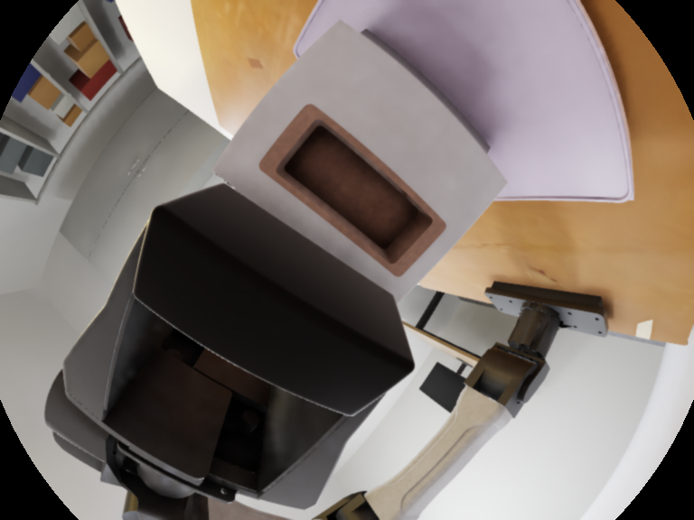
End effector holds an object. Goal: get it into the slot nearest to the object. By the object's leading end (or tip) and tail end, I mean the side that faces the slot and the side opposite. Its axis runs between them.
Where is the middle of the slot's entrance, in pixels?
[358, 194]
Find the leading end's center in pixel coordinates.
[290, 270]
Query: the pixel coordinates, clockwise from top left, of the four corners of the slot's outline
[317, 117], [434, 220], [392, 265], [273, 171]
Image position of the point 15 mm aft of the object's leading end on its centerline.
[276, 304]
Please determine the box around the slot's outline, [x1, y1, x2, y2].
[273, 117, 434, 265]
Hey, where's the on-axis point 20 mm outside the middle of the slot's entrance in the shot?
[366, 205]
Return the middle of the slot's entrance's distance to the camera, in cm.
8.5 cm
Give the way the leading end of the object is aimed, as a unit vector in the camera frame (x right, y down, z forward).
[-0.01, -0.40, 0.92]
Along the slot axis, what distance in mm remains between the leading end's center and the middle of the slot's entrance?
Can't tell exactly from nearly end-on: about 19 to 30 mm. A look from the side would settle it.
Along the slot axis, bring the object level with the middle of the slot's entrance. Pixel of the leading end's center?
[301, 237]
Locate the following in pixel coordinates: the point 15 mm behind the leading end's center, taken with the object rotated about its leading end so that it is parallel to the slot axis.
[280, 303]
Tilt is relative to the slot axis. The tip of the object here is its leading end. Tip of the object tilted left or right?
Right
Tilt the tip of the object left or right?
Left
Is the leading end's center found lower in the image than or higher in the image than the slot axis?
lower
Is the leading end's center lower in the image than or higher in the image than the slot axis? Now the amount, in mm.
14.2 mm lower
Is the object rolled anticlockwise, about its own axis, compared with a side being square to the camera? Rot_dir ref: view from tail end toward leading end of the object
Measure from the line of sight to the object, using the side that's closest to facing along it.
no
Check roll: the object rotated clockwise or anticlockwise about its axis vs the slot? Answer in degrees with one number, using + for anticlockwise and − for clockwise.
4
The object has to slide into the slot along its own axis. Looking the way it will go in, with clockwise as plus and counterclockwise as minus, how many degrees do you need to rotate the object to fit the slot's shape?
+4°
